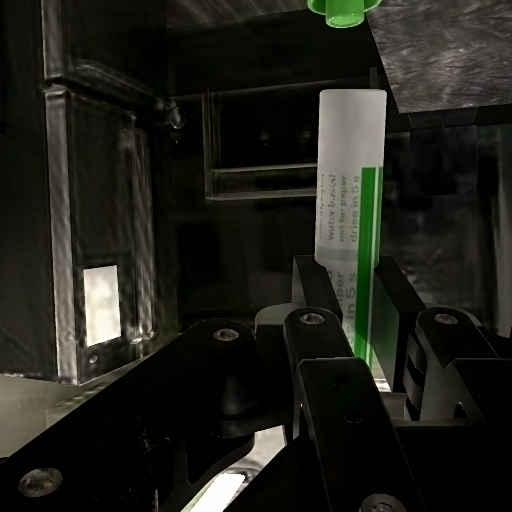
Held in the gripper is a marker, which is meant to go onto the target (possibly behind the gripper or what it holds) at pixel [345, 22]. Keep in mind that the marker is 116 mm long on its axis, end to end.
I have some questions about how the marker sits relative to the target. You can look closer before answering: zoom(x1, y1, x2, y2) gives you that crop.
zoom(240, 0, 470, 230)
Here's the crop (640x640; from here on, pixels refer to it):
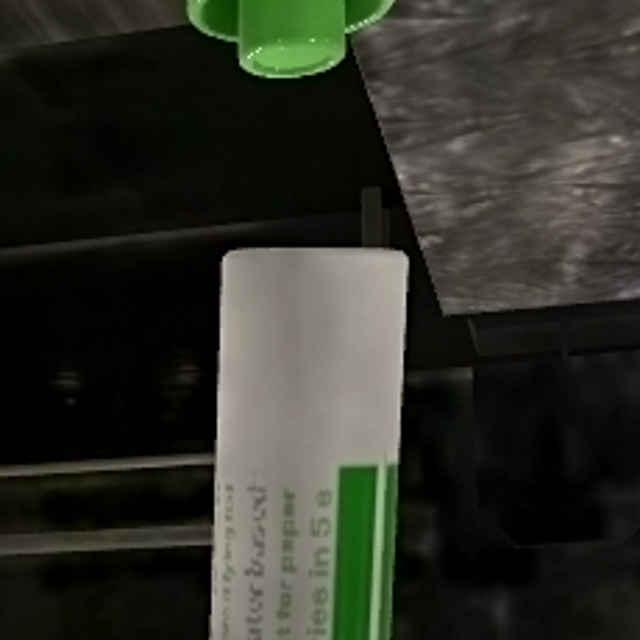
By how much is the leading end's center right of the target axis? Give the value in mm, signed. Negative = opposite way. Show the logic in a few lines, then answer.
Leading end at [314, 251], target at [292, 61]
Gap along the axis ≈ 16.8 mm
Pushed straight on, it lands at [309, 66]
Its miss has a component of 17.3 px right
Scale that way ≈ 11.1 px/mm
Offset = 17.3 / 11.1 = 1.6 mm
Answer: 1.6
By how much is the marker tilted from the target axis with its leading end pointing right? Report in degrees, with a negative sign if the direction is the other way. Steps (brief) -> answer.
Leading end at [314, 251]
30 mm back along its center line: [302, 574]
If it were straight, that would be at [323, 577]
The difference has a component of 21.8 px left
At about 10.73 px/mm, that's 21.8 / 10.73 = 2.0 mm
Its tail end leans asin(2.0 / 30) = 4° that way, so its leading end points right
Answer: 4
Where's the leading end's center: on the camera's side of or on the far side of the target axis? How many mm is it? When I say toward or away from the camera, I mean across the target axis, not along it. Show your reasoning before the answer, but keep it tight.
Leading end at [314, 251], target at [292, 61]
Gap along the axis ≈ 16.8 mm
Pushed straight on, it lands at [309, 66]
Its miss has a component of 6.2 px away from the camera
Scale that way ≈ 3.74 px/mm
Offset = 6.2 / 3.74 = 1.7 mm
Answer: far side, 1.7 mm
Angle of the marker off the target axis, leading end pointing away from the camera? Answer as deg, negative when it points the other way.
-10
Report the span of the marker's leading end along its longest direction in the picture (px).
185 px
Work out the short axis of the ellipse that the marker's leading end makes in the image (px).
9 px
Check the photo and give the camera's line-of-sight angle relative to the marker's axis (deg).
87°
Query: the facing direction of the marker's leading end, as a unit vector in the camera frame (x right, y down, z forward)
[0.01, -0.98, -0.22]
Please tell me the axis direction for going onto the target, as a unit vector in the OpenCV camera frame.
[-0.03, -1.00, -0.03]
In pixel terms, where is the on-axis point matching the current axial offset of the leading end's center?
[297, 248]
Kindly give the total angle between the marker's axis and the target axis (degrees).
11°
